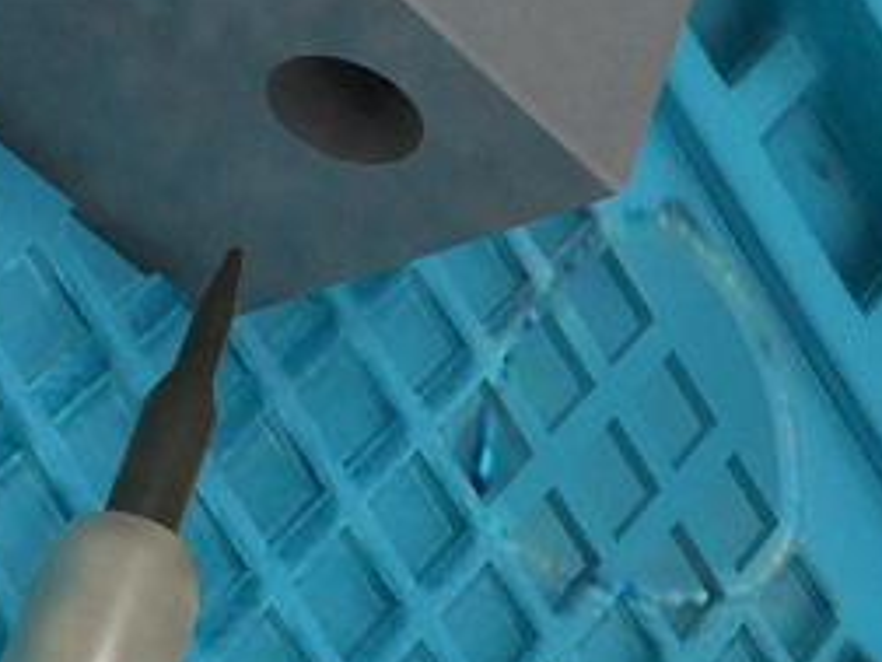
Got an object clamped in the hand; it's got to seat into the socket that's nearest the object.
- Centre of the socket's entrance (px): x=343, y=110
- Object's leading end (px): x=236, y=251
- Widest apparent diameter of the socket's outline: 167 px
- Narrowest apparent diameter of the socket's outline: 96 px
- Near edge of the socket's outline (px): x=363, y=65
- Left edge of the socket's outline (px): x=266, y=78
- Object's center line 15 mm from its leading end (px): x=150, y=496
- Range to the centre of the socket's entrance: 13.5 cm
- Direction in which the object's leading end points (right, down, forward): [0.31, -0.76, 0.57]
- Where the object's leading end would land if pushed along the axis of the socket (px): x=295, y=116
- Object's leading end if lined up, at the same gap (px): x=285, y=248
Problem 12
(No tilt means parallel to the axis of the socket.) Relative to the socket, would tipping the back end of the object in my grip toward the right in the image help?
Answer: No
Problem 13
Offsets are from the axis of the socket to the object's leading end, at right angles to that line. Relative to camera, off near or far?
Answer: Far
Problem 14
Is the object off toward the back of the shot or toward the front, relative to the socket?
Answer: Toward the back
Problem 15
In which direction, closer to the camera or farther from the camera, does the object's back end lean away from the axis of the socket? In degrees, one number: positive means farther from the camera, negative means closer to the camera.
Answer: -5
